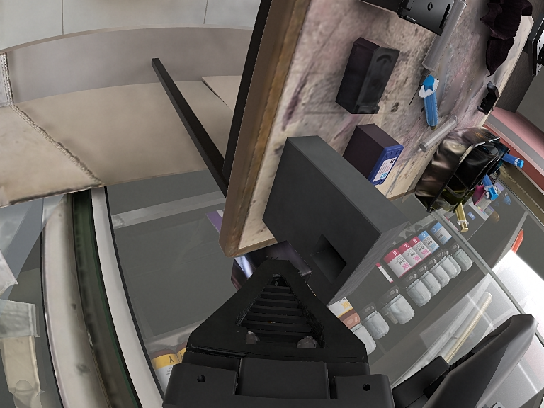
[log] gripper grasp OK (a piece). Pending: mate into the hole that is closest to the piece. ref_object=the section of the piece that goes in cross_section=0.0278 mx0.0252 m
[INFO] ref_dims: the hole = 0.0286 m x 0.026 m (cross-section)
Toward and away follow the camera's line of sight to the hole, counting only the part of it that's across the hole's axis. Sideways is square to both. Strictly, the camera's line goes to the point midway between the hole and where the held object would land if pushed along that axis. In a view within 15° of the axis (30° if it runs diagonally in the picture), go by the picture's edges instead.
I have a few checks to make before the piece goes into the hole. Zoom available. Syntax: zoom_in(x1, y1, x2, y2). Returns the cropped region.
zoom_in(250, 190, 370, 310)
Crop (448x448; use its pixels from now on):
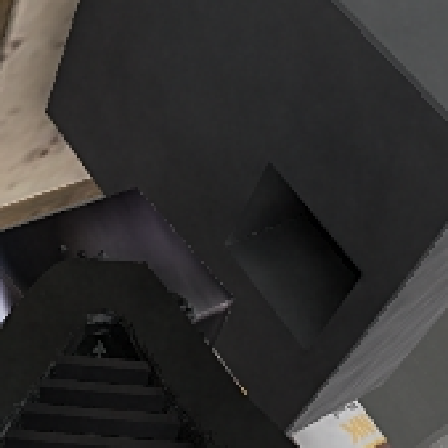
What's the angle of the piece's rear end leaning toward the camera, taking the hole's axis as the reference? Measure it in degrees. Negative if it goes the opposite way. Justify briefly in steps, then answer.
If it were straight, the piece would be seen about 58° from end-on
It's seen about 57° from end-on
Its rear end leans 58 - 57 = 1° toward the camera, so its leading end points away from the camera
Final answer: 1
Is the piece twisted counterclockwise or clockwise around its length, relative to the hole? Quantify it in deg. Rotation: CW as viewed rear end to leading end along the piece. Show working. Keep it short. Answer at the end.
Across its leading end, its midline runs from [121, 234] to [215, 345]
Matched to the hole, that would run from [122, 229] to [212, 350]
So it's rolled about 5° counterclockwise
Final answer: counterclockwise, 5 deg
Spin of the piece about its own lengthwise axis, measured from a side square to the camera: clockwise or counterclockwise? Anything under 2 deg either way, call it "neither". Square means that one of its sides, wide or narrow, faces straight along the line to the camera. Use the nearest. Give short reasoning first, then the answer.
Across its leading end, its midline runs from [121, 234] to [215, 345]
Square to the camera, that would run from [136, 214] to [196, 362]
So it's rolled about 30° counterclockwise
Final answer: counterclockwise
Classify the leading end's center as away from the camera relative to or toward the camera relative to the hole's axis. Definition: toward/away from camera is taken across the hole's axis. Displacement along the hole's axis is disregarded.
toward
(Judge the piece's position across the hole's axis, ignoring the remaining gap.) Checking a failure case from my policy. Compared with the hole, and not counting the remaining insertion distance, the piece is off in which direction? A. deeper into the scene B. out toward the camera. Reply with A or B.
B
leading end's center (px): [166, 288]
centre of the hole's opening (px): [288, 258]
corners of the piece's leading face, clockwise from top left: [136, 185], [237, 298], [194, 387], [106, 278]
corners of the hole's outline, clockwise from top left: [269, 161], [362, 274], [306, 352], [224, 244]
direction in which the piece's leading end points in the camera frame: [0.82, -0.19, 0.54]
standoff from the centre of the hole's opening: 29.7 mm
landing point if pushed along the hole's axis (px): [292, 238]
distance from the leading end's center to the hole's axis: 4.8 mm
